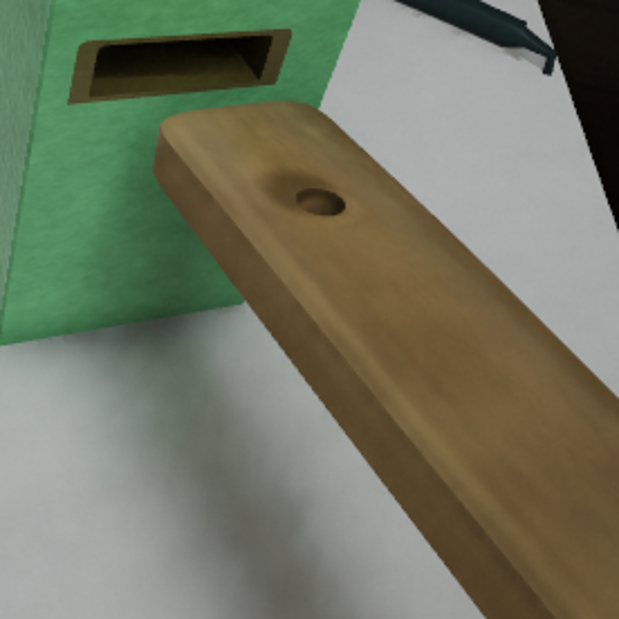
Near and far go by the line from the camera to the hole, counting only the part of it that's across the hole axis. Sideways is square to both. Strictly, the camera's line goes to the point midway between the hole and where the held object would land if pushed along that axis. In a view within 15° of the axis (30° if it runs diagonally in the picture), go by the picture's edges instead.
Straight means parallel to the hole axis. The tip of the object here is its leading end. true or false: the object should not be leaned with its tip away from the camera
true
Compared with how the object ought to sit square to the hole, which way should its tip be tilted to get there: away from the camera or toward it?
Toward it
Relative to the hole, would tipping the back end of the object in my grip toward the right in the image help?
No
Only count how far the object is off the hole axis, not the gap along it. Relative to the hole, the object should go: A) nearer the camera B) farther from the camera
A
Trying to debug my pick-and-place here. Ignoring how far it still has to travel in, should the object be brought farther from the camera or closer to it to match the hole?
Closer
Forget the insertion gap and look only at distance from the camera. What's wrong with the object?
Too far from the camera.
